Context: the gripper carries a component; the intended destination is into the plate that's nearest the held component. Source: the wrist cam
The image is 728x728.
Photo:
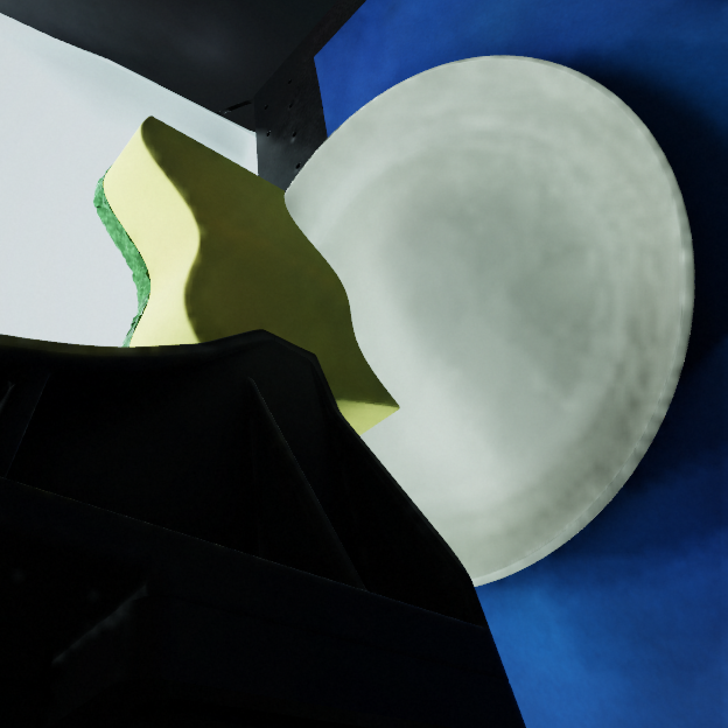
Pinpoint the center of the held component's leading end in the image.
(314, 305)

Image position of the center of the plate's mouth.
(373, 296)

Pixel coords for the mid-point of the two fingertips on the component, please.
(261, 363)

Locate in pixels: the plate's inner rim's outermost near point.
(661, 392)

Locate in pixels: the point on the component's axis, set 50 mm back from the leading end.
(206, 267)

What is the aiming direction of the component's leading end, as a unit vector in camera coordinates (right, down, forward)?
[0.69, 0.26, 0.67]

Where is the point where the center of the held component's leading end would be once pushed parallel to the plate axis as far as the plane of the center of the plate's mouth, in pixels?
(362, 322)

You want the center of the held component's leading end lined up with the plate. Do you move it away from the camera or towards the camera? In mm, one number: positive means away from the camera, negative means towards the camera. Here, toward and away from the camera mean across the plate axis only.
-0.7

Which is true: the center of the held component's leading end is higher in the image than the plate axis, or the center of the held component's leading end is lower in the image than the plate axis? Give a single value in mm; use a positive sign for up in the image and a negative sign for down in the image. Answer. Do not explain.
-11.3

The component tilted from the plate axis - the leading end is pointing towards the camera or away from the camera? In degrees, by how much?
away, 8 degrees

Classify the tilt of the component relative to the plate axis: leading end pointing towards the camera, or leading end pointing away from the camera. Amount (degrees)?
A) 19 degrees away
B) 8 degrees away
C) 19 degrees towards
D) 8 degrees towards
B
